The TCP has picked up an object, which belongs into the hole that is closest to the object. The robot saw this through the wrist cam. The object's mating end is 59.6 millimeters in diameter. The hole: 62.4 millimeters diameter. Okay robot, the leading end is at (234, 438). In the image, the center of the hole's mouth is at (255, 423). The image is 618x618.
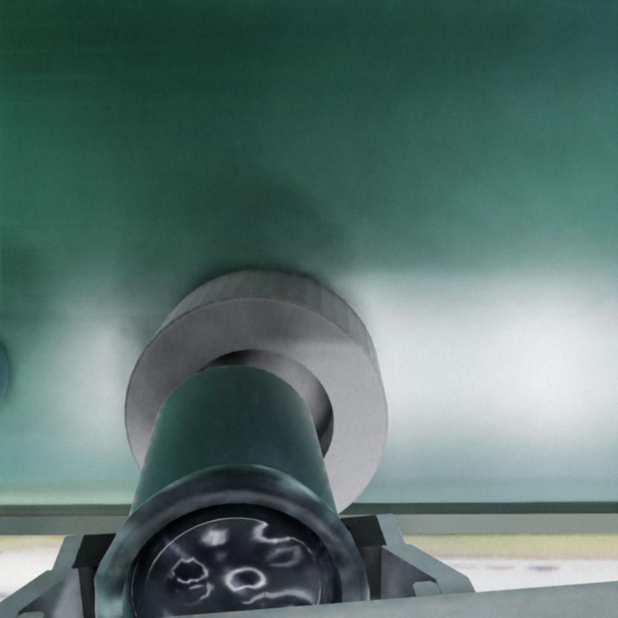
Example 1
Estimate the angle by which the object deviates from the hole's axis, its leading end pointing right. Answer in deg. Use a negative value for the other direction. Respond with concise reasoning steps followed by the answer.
Leading end at (234, 438)
50 mm back along its center line: (234, 506)
If it were straight, that would be at (215, 510)
The difference has a component of 17.8 px right
At about 3.3 px/mm, that's 17.8 / 3.3 = 5.4 mm
Its rear end leans asin(5.4 / 50) = 6° that way, so its leading end points left
So: -6

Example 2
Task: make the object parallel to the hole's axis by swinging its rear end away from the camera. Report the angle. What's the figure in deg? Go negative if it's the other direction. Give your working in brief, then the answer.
Leading end at (234, 438)
50 mm back along its center line: (234, 506)
If it were straight, that would be at (215, 510)
The difference has a component of 7.3 px closer to the camera
At about 2.91 px/mm, that's 7.3 / 2.91 = 2.5 mm
Its rear end leans asin(2.5 / 50) = 3° that way, so its leading end points farther from the camera
So: 3

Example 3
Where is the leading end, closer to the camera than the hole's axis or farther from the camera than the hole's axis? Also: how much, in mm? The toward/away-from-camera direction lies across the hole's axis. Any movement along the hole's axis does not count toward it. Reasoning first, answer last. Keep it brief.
Leading end at (234, 438), hole at (255, 423)
Gap along the axis ≈ 21.6 mm
Pushed straight in, it lands at (241, 414)
Its miss has a component of 5.4 px closer to the camera
Scale that way ≈ 2.3 px/mm
Offset = 5.4 / 2.3 = 2.3 mm
So: closer, 2.3 mm
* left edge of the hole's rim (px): (179, 405)
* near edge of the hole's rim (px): (273, 351)
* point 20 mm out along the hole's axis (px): (251, 445)
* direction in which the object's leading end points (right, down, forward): [-0.10, -0.25, 0.96]
